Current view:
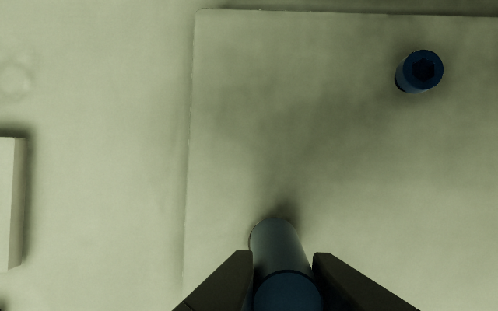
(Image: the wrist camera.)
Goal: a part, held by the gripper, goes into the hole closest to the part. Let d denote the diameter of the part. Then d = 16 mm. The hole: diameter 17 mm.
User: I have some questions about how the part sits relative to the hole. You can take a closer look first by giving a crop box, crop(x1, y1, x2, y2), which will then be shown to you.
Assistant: crop(180, 141, 350, 311)
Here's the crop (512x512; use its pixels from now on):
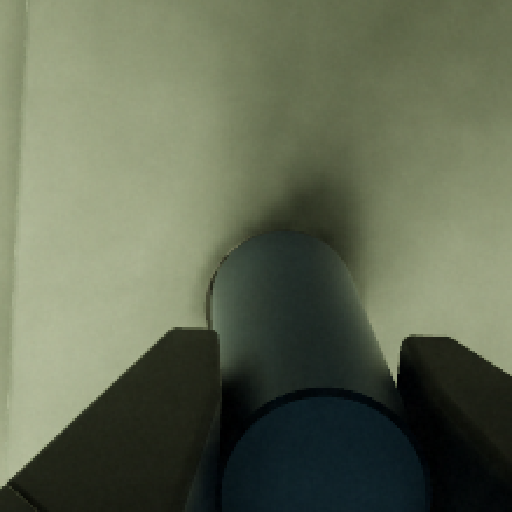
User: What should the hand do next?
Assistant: Tilt the part's tail end 2.2° to the left and 6.3° toward the top of the picture, pivoting on its leading end. Move the part 2 mm toward the bottom of the picture. Then slide it straight in.
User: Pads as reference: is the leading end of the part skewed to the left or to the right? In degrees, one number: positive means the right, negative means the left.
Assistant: 0.6
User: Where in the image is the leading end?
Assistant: [283, 298]
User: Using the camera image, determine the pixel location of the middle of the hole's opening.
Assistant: [280, 307]
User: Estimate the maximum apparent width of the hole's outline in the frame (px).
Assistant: 150 px
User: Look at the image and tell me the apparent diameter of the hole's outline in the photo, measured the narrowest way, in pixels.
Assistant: 147 px
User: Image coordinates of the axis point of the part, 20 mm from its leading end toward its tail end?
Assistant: [295, 359]
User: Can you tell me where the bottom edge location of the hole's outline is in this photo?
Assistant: [280, 383]
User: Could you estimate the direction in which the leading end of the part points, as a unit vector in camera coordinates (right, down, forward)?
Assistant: [0.00, -0.09, 1.00]
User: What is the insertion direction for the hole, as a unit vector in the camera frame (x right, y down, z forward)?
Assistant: [0.04, 0.02, 1.00]
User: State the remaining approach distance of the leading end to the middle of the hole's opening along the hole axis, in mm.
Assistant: Unclear when looking along the axis: roughly 0 to 13 mm. A side view would settle it.
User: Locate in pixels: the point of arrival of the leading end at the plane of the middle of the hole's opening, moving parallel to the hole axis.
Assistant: [282, 290]
